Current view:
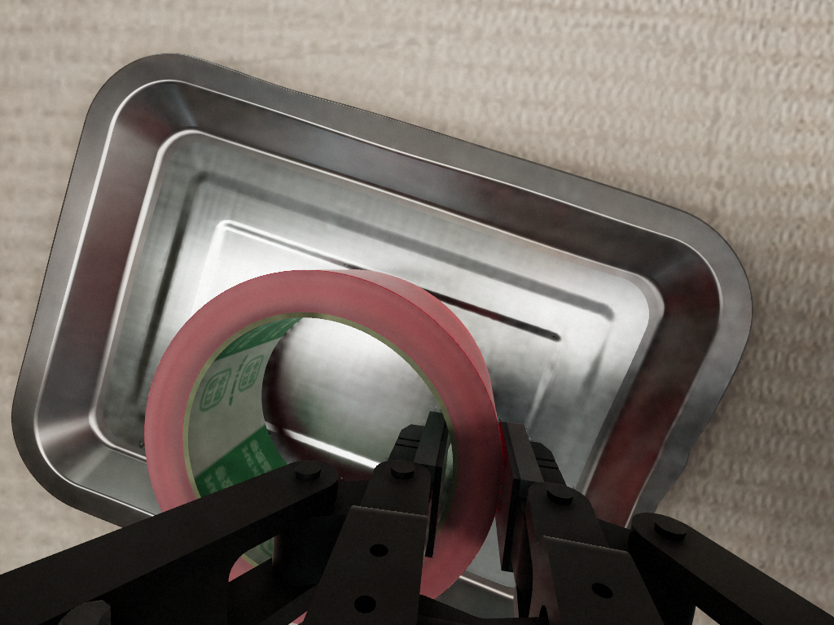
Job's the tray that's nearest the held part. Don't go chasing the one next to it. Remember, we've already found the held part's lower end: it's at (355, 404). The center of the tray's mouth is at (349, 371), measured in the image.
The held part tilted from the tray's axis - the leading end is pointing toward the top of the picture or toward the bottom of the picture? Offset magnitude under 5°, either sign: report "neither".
neither
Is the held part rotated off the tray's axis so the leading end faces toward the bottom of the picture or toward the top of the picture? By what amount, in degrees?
up, 1°
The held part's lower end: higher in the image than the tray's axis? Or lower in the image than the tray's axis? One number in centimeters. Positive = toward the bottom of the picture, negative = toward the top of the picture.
1.1
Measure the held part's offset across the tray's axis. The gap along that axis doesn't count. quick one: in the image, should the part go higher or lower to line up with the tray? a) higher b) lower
a
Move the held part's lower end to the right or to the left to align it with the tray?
left
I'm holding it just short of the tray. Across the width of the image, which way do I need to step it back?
To the left.
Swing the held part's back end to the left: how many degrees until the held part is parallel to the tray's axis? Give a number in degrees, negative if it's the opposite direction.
-3
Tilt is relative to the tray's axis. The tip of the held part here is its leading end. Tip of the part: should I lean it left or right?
Left.
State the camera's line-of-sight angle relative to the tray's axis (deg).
18°
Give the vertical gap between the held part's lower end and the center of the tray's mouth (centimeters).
0.5 cm
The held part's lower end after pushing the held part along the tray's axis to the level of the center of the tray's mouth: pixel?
(358, 401)
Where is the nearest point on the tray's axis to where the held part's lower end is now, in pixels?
(346, 374)
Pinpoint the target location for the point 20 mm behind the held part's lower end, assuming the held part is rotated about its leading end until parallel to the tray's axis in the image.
(342, 422)
